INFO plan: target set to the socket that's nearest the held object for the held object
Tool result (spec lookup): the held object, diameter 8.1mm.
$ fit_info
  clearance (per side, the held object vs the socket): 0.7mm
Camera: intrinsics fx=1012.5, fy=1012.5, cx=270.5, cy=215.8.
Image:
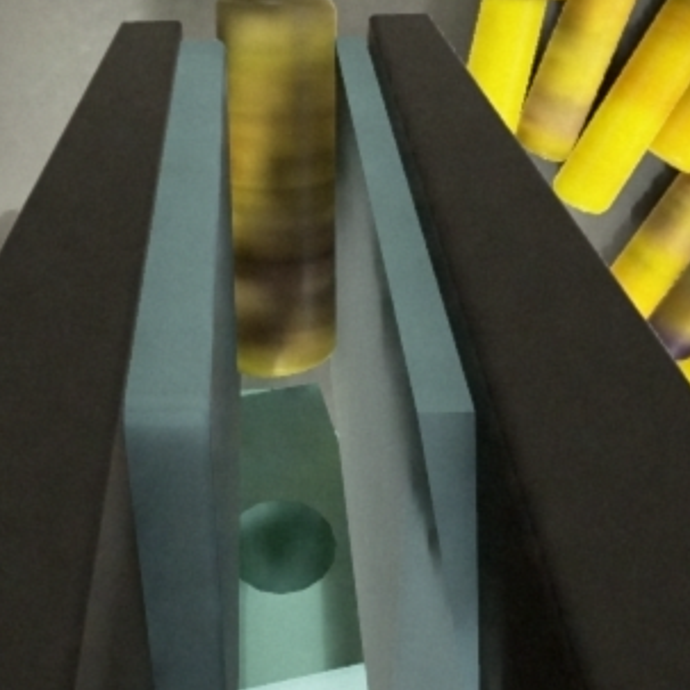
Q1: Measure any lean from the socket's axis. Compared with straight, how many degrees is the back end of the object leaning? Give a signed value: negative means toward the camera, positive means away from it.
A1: +21°
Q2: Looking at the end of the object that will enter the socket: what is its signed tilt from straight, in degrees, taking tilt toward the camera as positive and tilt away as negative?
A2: 21°
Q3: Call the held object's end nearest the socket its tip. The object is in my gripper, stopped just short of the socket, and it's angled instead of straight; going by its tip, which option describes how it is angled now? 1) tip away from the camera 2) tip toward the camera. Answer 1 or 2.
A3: 2
